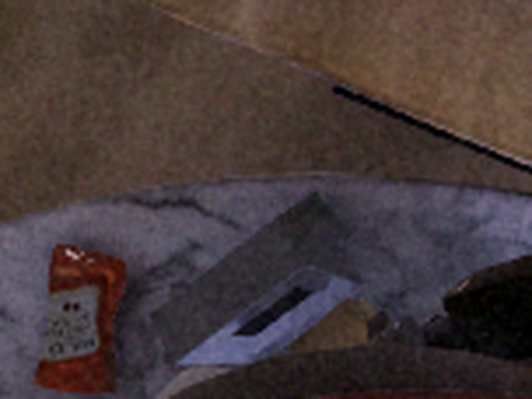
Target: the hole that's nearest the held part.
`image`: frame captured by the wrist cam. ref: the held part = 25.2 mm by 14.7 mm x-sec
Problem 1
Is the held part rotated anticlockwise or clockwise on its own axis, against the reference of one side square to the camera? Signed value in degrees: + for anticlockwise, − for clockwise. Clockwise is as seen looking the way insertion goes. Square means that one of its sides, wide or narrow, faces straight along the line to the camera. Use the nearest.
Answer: +21.2
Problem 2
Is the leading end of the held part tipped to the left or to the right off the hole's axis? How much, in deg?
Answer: 1.0° left
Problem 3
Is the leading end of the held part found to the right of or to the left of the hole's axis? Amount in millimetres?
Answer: 13.3 mm right
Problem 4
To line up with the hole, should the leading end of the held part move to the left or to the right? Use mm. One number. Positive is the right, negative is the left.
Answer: -13.3
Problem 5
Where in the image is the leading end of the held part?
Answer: [327, 321]
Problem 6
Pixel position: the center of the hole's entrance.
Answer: [274, 313]
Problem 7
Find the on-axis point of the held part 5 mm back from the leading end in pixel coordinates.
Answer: [336, 335]
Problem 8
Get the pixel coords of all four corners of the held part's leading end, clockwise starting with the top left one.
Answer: [287, 345], [348, 296], [366, 298], [309, 345]
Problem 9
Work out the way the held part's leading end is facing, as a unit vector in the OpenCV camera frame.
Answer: [-0.51, -0.72, 0.46]
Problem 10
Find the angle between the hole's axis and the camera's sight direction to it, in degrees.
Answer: 72.7
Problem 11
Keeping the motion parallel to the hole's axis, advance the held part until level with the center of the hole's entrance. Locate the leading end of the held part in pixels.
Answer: [310, 292]
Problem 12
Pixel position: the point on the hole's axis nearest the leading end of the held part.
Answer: [290, 343]
